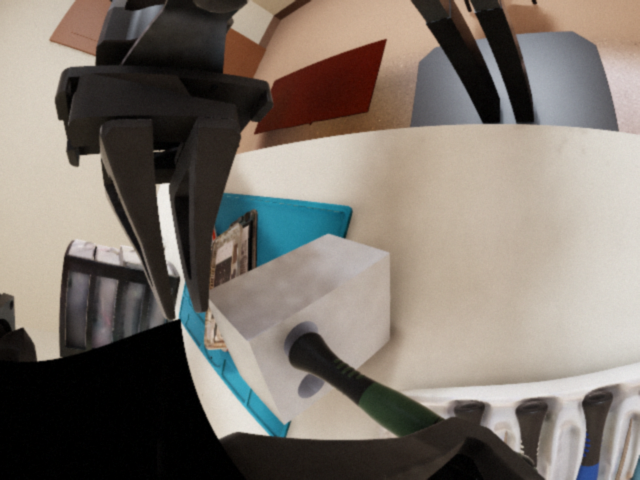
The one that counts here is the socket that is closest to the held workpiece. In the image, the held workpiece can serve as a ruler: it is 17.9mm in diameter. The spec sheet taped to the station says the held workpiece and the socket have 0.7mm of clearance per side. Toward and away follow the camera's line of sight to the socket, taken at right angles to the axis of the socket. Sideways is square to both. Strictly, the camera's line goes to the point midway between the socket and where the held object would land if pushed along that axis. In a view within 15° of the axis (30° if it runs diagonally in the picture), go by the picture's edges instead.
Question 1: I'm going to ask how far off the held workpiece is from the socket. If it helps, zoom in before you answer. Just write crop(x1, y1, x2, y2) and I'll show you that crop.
crop(230, 250, 450, 470)
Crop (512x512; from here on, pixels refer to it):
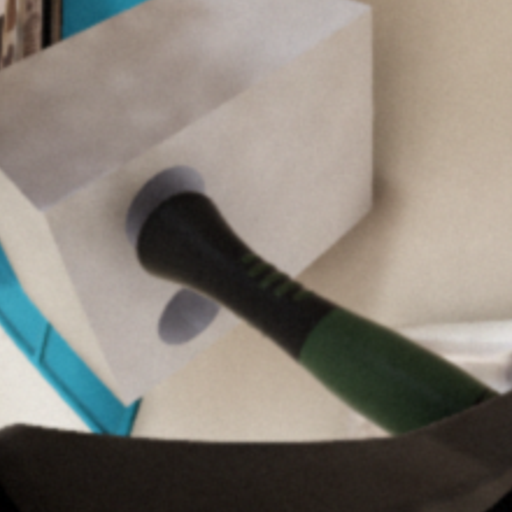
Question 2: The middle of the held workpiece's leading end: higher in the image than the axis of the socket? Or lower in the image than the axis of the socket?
Lower
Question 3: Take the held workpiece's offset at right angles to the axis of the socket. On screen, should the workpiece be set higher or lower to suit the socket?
higher
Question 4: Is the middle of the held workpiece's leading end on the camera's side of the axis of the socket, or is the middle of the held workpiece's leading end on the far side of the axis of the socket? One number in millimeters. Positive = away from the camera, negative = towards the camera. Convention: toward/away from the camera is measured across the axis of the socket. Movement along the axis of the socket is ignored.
-1.6
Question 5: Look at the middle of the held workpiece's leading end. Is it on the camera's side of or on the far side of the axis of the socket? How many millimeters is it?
1.6 mm to the camera's side
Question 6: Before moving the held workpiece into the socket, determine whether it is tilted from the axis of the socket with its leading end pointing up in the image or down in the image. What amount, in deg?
1 deg down
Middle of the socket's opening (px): (167, 210)
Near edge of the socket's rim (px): (140, 189)
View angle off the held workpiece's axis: 52 deg
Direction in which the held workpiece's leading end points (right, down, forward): [-0.66, -0.22, 0.72]
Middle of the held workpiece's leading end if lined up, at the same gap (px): (181, 221)
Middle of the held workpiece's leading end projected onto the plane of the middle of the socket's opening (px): (154, 217)
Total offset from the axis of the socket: 2.9 mm
